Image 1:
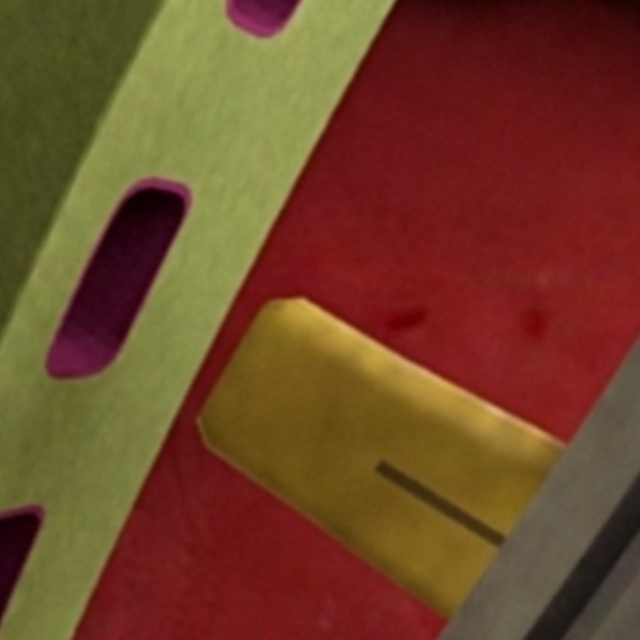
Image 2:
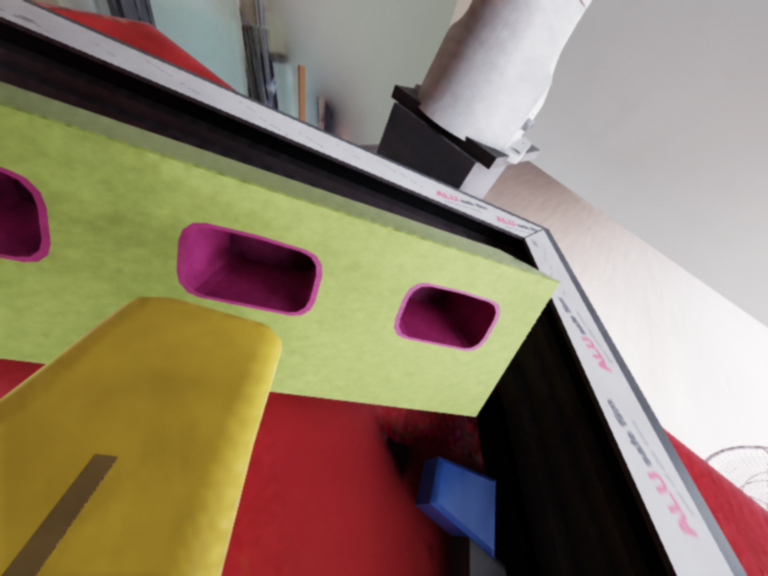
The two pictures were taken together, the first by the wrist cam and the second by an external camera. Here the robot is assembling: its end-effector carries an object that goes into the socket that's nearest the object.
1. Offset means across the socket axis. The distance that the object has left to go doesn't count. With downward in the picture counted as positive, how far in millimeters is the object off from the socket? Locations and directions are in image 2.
+2.4 mm
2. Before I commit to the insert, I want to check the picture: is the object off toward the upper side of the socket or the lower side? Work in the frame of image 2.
It's off toward the lower side in the picture.
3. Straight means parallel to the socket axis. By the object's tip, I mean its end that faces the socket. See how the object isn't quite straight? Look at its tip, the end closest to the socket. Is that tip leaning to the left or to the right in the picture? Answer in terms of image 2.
Right
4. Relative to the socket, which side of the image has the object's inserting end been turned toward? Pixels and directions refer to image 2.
Right
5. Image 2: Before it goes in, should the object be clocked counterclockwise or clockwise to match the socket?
counterclockwise
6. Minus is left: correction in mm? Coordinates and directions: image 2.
1.2 mm
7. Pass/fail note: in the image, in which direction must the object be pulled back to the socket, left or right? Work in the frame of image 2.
Right
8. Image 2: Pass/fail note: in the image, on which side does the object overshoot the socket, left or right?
Left
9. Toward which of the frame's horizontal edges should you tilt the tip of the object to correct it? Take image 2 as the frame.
Toward the bottom edge
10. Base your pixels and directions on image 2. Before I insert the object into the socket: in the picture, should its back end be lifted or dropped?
Lifted
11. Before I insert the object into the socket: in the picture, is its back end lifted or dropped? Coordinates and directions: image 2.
Dropped
